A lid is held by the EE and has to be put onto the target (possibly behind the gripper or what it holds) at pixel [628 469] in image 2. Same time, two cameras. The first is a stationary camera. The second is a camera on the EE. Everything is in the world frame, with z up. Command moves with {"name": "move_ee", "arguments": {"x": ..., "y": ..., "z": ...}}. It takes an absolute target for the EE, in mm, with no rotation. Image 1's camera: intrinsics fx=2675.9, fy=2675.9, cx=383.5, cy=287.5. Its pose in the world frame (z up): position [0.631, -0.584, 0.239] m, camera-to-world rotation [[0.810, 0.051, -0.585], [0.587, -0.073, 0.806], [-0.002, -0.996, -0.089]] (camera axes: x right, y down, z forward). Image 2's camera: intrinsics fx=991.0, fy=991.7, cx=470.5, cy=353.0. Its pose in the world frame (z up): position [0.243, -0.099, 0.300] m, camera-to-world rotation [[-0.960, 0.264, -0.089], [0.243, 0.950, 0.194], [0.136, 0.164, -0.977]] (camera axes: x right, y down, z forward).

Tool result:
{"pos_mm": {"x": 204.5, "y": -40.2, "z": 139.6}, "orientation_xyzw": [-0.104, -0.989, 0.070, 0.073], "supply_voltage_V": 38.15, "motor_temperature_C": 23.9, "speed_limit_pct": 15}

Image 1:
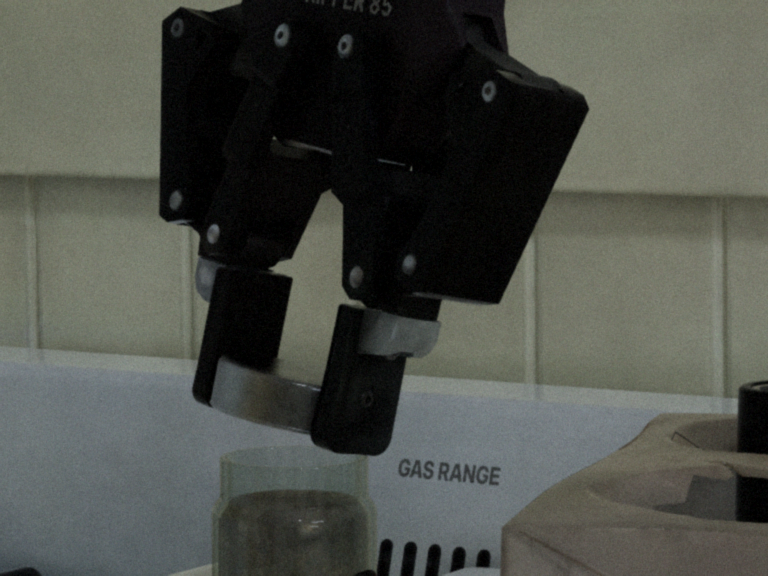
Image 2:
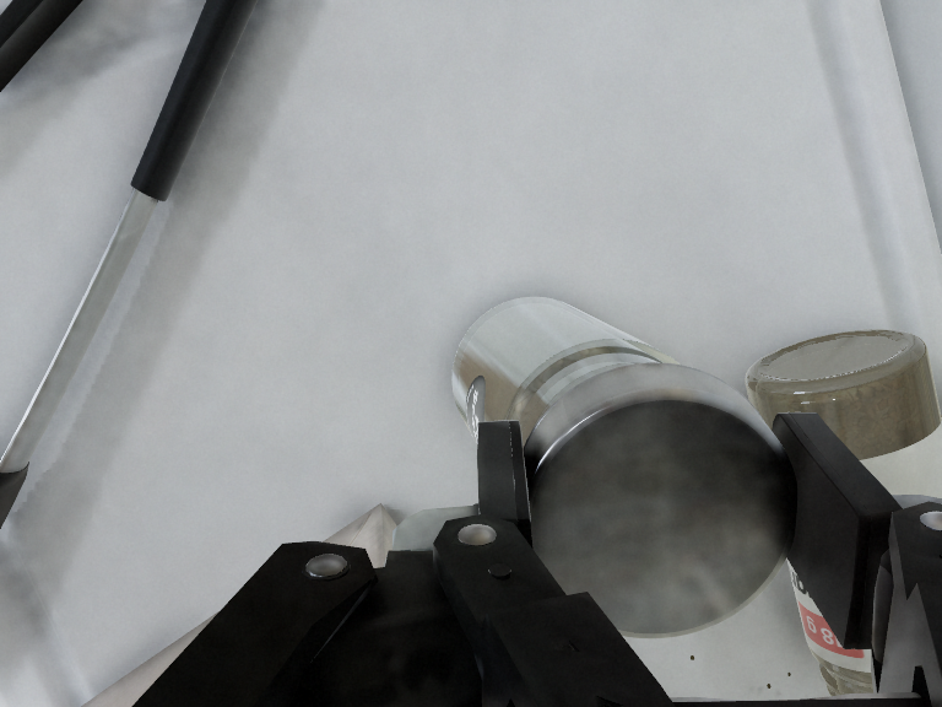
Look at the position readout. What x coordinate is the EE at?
204.5
